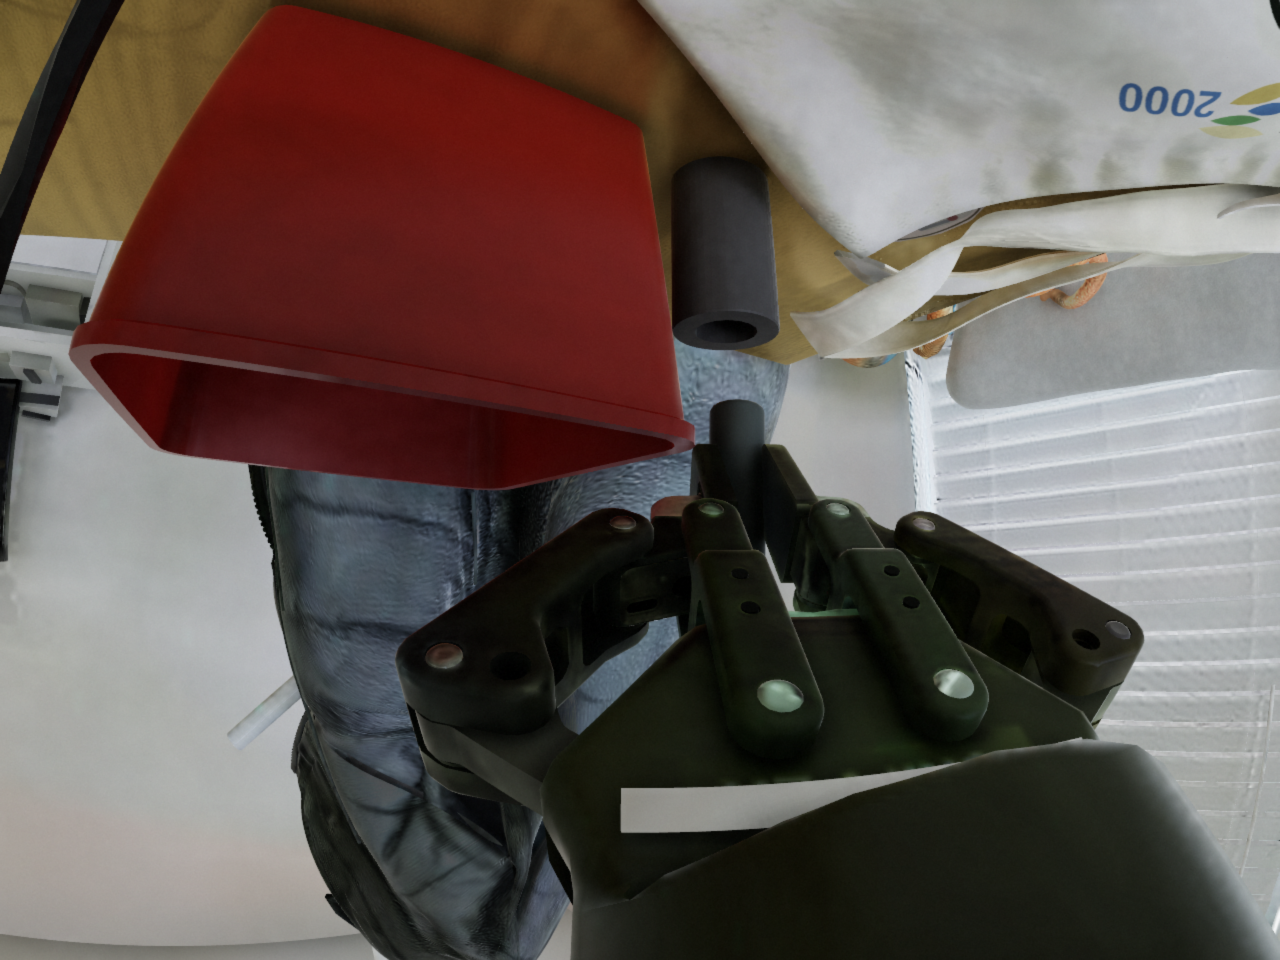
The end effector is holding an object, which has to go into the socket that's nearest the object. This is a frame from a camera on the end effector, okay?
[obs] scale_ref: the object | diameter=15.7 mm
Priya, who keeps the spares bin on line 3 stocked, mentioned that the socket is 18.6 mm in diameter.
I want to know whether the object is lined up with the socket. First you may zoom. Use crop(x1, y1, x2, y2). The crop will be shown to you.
crop(590, 250, 860, 520)
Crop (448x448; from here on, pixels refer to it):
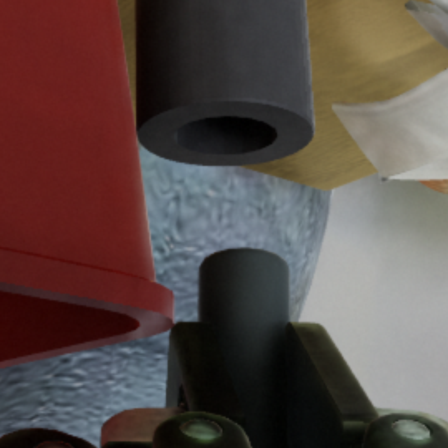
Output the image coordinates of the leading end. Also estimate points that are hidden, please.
[244, 260]
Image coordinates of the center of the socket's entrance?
[225, 136]
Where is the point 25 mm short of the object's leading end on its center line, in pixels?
[244, 400]
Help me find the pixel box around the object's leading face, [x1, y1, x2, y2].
[198, 244, 289, 276]
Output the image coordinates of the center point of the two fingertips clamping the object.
[242, 375]
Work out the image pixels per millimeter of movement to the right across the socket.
5.5
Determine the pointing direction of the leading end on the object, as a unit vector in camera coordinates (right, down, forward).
[0.04, -0.97, 0.24]
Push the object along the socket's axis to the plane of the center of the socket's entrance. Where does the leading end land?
[240, 136]
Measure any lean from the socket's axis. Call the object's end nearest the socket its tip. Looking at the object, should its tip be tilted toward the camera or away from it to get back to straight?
toward
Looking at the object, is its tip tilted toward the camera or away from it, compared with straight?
away
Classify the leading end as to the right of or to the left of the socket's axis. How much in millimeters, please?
right, 3 mm
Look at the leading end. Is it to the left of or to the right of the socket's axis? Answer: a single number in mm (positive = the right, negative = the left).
3
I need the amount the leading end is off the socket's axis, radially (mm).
3 mm
